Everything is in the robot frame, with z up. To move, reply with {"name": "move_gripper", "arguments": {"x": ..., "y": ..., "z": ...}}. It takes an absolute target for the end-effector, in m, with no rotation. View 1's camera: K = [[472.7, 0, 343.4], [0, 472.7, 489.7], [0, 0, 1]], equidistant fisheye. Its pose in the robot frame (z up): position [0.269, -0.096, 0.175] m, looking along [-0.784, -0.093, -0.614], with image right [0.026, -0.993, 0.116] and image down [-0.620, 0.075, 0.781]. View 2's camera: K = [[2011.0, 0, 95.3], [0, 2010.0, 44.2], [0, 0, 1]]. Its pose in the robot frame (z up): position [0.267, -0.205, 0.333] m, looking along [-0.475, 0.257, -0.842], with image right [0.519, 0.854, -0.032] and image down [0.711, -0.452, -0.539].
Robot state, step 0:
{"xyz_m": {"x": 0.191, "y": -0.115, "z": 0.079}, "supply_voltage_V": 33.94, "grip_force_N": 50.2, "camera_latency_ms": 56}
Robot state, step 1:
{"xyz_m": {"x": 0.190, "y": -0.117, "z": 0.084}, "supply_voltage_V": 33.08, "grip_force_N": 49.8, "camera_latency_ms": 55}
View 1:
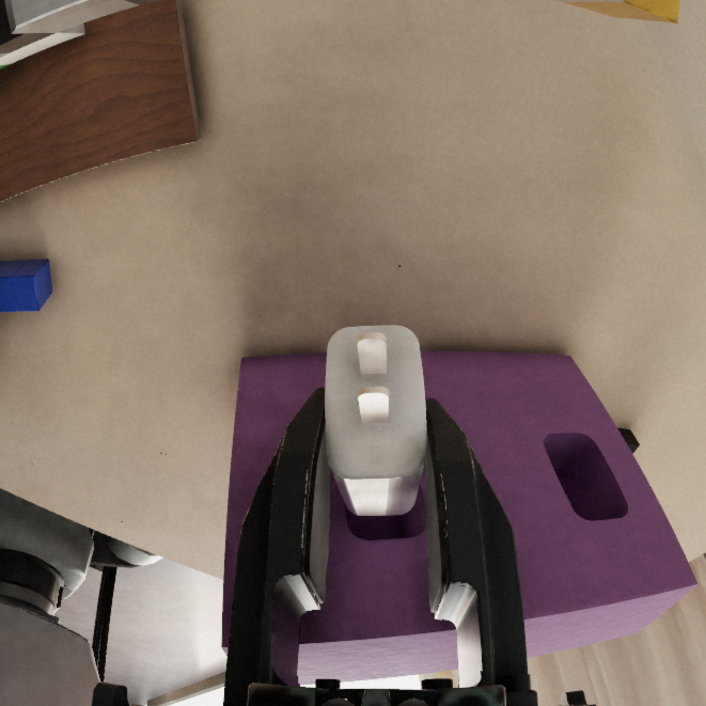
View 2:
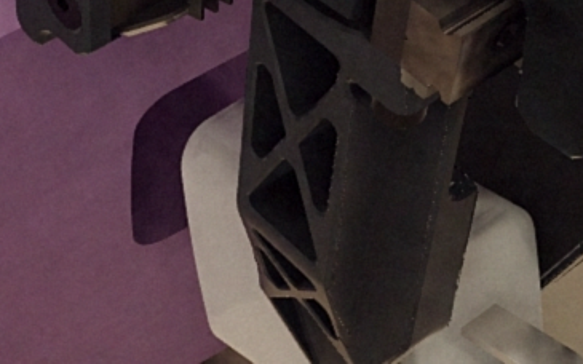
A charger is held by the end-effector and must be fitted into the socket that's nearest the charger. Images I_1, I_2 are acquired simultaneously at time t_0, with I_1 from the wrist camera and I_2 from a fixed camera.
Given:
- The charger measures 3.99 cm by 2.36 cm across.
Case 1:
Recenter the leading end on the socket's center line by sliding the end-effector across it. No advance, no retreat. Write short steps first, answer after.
Now at {"x": 0.190, "y": -0.117, "z": 0.084}
Move by {"x": 0.000, "y": -0.001, "z": 0.004}
x: 0.190 + 0.000 = 0.190
y: -0.117 - 0.001 = -0.118
z: 0.084 + 0.004 = 0.088
So: {"name": "move_gripper", "arguments": {"x": 0.190, "y": -0.118, "z": 0.088}}

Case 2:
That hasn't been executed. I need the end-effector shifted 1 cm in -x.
{"name": "move_gripper", "arguments": {"x": 0.180, "y": -0.117, "z": 0.084}}
